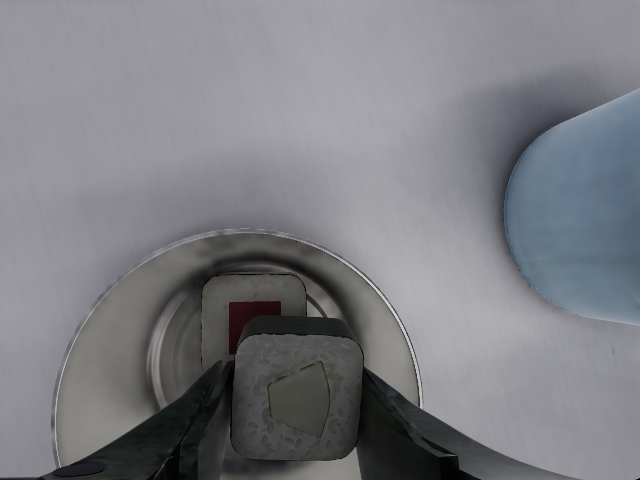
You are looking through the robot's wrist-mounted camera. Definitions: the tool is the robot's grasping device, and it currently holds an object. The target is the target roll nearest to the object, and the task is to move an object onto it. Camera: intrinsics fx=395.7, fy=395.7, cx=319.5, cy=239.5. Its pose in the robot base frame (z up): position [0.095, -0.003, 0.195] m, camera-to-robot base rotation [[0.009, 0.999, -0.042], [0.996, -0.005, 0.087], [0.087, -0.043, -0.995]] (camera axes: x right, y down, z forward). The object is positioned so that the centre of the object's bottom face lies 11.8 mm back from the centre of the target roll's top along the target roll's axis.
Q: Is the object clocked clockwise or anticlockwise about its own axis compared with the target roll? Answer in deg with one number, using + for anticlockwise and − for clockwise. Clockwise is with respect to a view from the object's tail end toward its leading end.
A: -3.7
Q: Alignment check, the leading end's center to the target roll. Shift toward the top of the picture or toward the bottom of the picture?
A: Up
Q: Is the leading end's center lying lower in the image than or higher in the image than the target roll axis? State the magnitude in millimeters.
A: 14 mm lower
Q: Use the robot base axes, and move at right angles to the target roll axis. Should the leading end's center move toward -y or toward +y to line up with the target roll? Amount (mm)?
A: 16 mm -y
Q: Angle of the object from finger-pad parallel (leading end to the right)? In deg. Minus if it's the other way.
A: 0.6
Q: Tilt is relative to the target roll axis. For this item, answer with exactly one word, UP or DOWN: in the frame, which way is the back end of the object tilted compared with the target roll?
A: DOWN
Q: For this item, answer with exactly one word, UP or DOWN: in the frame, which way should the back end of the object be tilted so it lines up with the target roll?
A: UP
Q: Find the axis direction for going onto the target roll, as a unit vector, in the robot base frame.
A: [0.00, 0.00, -1.00]
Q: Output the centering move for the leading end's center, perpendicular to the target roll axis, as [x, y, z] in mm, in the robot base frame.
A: [-14.1, -16.2, 0.0]
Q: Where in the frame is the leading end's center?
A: [295, 369]
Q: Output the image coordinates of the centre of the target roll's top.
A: [253, 327]
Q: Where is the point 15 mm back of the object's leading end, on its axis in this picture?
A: [297, 387]
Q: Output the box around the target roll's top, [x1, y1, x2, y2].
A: [199, 273, 307, 382]
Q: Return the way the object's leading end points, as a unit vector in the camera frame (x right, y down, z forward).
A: [-0.09, -0.06, 0.99]
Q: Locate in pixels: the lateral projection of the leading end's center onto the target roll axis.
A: [251, 332]
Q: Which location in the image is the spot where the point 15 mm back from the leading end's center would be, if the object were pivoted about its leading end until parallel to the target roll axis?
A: [296, 382]
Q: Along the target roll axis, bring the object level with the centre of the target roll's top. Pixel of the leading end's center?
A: [294, 361]
